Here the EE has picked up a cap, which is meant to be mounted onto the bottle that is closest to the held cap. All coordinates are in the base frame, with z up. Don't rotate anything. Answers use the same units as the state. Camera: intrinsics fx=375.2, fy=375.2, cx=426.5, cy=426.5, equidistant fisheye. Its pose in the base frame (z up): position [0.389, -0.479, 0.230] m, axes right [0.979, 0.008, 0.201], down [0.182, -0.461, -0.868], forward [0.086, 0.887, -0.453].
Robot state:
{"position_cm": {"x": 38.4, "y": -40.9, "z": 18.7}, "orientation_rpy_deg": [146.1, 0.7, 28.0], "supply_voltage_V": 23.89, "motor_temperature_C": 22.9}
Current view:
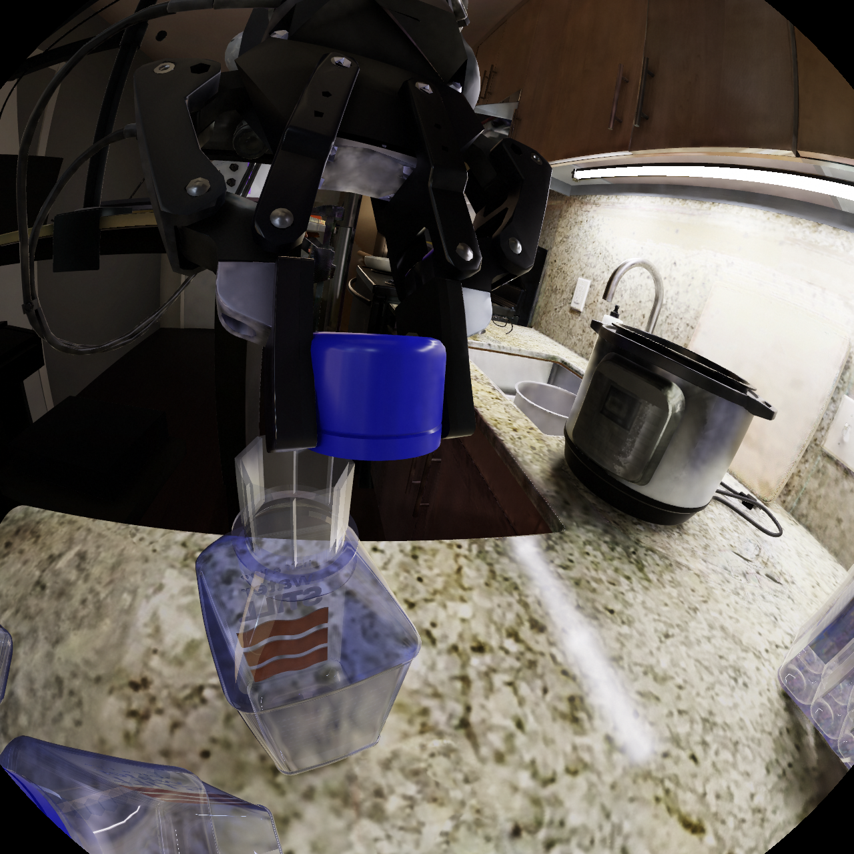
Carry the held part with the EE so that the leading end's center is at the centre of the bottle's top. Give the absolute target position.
{"x": 36.9, "y": -41.7, "z": 18.2}

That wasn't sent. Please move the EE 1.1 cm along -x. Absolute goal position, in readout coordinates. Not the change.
{"x": 37.3, "y": -40.9, "z": 18.7}
